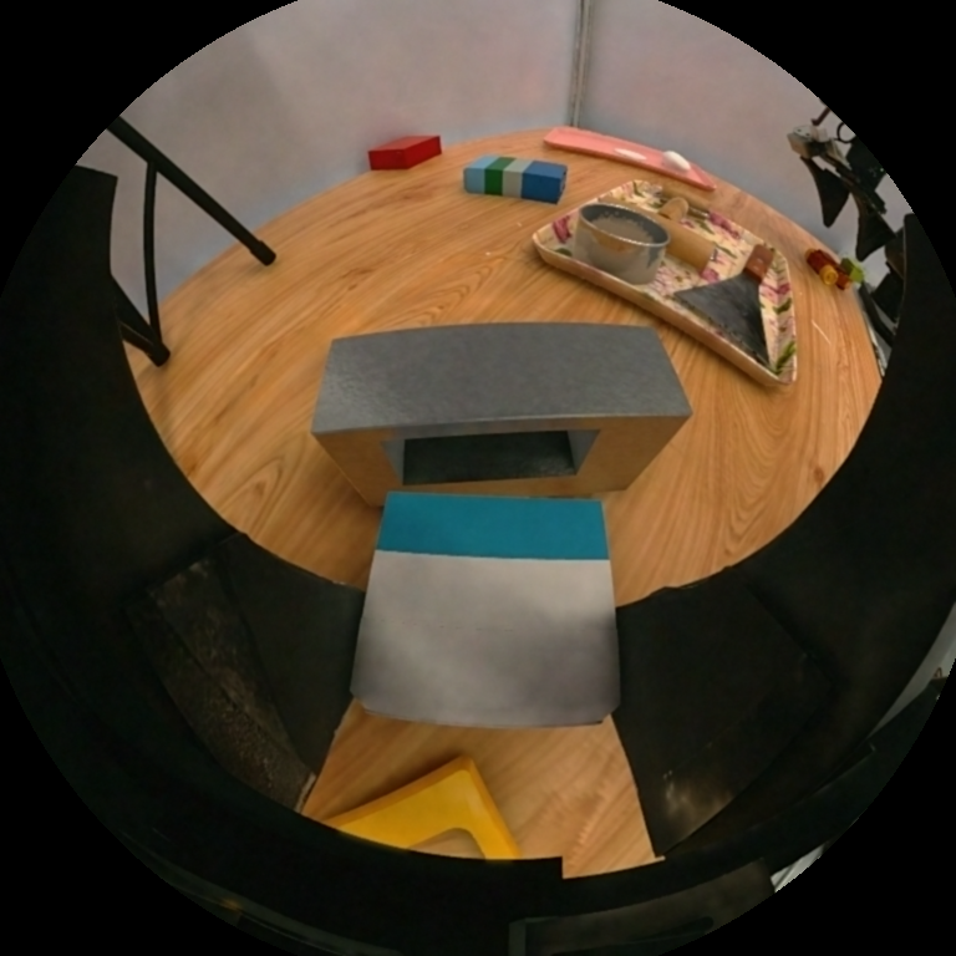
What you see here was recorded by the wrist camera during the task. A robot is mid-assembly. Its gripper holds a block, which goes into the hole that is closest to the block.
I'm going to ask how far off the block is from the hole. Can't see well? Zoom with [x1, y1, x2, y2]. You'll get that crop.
[310, 380, 720, 790]
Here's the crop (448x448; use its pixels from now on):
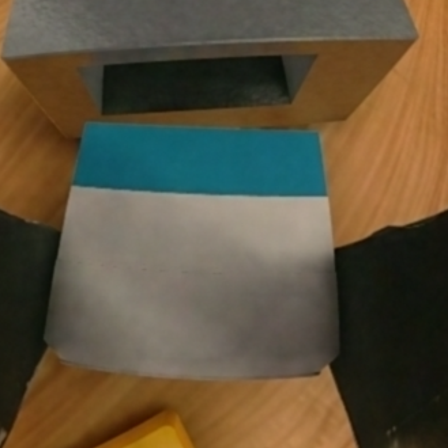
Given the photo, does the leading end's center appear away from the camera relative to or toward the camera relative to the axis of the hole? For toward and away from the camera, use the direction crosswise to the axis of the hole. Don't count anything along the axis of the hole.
Away
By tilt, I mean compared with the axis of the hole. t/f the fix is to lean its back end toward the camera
false
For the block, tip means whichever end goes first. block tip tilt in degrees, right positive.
6
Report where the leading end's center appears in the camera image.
x=201, y=156
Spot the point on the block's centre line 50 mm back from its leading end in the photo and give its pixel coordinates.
x=192, y=329
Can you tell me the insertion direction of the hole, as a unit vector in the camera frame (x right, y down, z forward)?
[-0.06, -0.91, 0.41]
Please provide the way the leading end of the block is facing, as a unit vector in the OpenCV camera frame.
[0.06, -0.81, 0.59]
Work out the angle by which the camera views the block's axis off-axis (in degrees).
61°
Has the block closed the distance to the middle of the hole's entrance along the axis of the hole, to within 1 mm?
No
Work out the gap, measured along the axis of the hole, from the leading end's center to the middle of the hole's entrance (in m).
0.019 m
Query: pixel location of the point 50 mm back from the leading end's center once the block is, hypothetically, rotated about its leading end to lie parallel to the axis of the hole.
x=213, y=326
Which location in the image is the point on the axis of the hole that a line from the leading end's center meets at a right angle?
x=203, y=148
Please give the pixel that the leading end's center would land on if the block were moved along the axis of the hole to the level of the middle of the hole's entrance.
x=196, y=98
